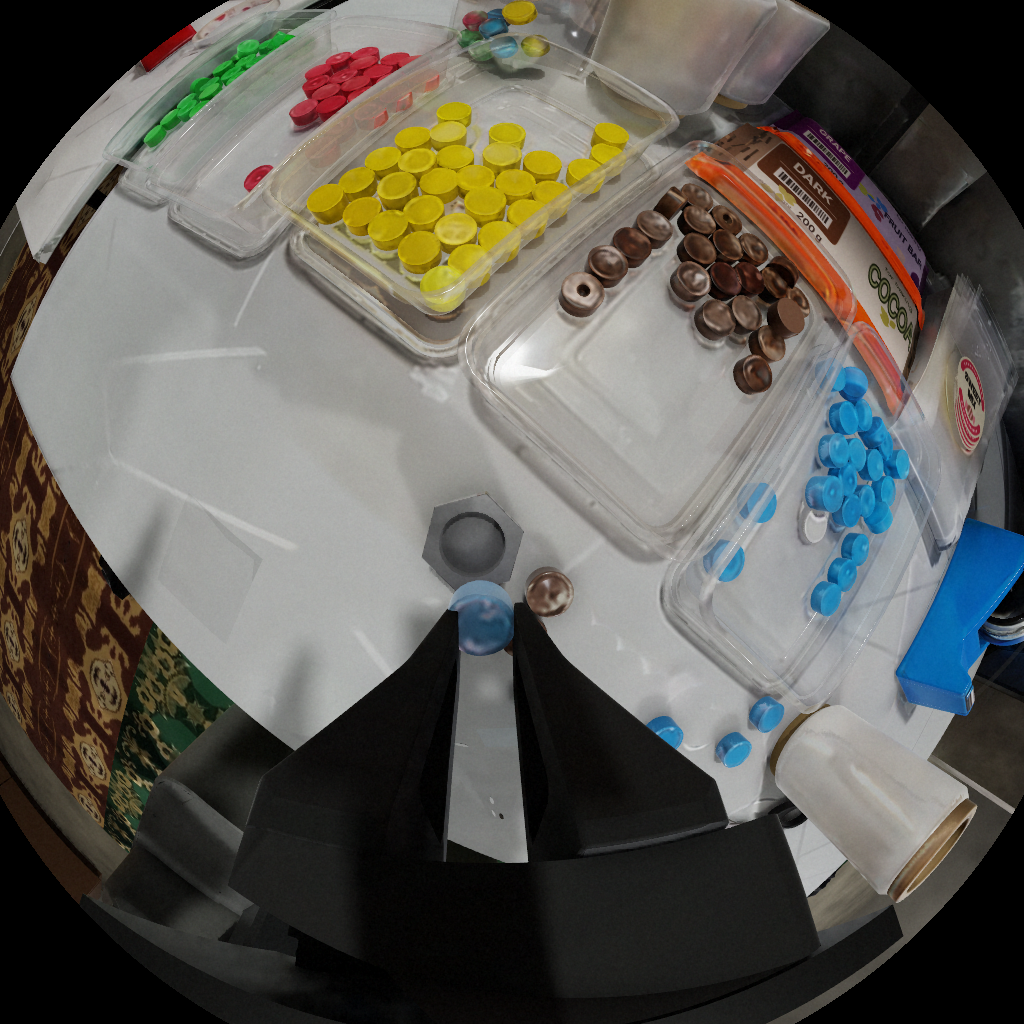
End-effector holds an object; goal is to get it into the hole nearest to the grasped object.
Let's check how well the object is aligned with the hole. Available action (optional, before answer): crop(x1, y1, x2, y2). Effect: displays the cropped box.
crop(360, 450, 610, 700)
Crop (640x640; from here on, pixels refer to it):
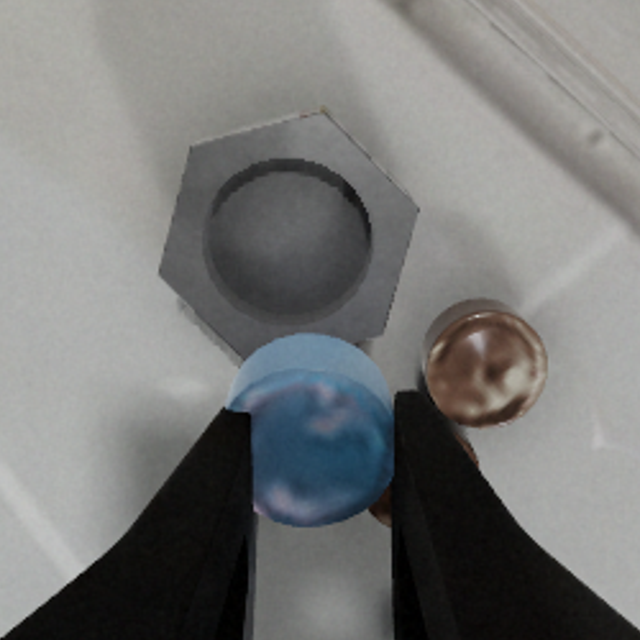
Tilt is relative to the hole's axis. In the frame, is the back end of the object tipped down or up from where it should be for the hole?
down
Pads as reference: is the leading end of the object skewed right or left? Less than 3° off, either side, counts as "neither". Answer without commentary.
neither
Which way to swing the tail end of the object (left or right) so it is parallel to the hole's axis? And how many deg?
right, 1°
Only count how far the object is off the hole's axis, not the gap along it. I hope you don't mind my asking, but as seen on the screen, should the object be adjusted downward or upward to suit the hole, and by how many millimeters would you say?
Upward, 16.0 mm
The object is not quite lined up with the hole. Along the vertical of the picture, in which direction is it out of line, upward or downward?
Downward
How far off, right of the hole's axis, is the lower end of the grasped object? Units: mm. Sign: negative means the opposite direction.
3.2
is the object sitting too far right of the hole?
yes
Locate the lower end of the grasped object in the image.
(309,407)
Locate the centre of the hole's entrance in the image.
(287,243)
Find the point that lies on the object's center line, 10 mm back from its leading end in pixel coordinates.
(307,445)
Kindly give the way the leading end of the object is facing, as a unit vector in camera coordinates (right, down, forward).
[-0.05, -0.19, 0.98]
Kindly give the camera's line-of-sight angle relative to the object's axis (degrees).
25°
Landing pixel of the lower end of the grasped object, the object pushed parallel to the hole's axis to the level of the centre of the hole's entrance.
(312,357)
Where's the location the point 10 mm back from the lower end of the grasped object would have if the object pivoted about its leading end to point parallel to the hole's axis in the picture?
(308,436)
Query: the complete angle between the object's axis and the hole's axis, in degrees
6°
